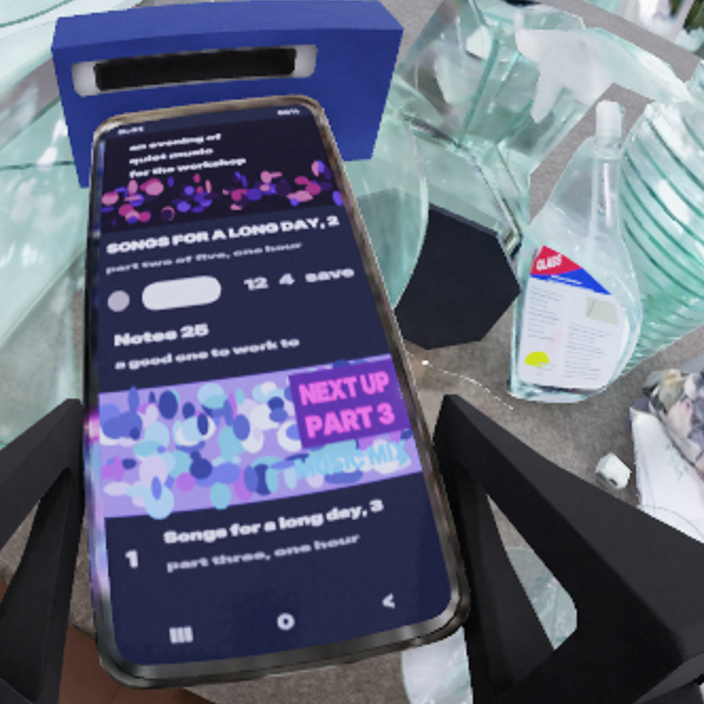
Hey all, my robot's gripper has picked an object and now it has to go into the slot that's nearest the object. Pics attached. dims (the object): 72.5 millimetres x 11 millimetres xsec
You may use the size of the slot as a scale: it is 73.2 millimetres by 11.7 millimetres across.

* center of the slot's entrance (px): [196, 67]
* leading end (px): [207, 115]
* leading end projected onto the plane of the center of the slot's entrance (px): [197, 73]
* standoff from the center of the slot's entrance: 0.0267 m
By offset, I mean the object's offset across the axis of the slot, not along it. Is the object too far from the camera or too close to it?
Too far from the camera, by 2.5 mm.
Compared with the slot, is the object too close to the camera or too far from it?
Too far
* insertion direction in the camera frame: [-0.20, -0.78, 0.59]
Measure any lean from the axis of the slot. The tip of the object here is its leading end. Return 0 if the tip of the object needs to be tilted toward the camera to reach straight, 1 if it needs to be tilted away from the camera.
1
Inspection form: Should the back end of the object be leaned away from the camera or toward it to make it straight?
The back end should be leaned 2° toward the camera.
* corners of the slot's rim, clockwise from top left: [92, 64], [297, 48], [293, 74], [96, 91]
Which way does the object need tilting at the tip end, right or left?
Left
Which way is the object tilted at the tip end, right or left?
Right
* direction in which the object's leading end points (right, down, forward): [-0.15, -0.81, 0.56]
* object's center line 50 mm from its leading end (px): [224, 233]
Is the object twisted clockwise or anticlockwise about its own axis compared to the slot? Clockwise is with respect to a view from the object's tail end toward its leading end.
anticlockwise
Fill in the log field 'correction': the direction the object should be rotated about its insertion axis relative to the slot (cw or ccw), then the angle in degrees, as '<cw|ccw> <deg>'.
cw 4
